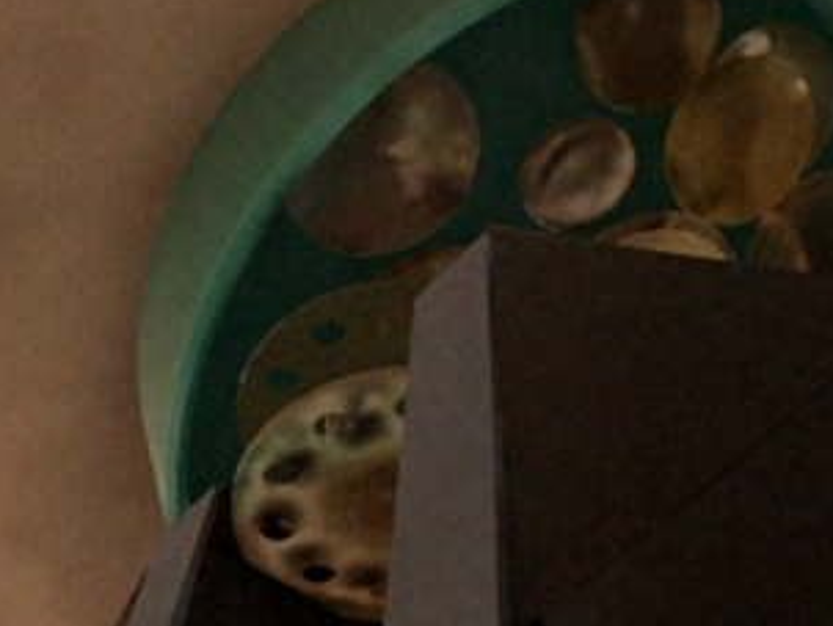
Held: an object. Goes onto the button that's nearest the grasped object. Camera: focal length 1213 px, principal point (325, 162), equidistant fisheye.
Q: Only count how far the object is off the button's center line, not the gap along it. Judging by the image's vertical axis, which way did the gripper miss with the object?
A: Down
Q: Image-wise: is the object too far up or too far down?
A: Too far down
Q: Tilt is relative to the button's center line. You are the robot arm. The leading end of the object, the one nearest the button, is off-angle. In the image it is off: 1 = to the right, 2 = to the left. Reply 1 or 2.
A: 1
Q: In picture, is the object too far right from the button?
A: No
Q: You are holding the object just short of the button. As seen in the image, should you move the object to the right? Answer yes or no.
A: Yes
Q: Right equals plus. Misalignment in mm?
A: -7 mm
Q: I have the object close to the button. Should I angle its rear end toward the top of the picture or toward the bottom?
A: Top
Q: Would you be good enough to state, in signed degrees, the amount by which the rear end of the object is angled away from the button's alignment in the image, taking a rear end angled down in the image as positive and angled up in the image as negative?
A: +5°
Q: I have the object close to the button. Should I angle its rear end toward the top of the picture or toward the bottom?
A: Top
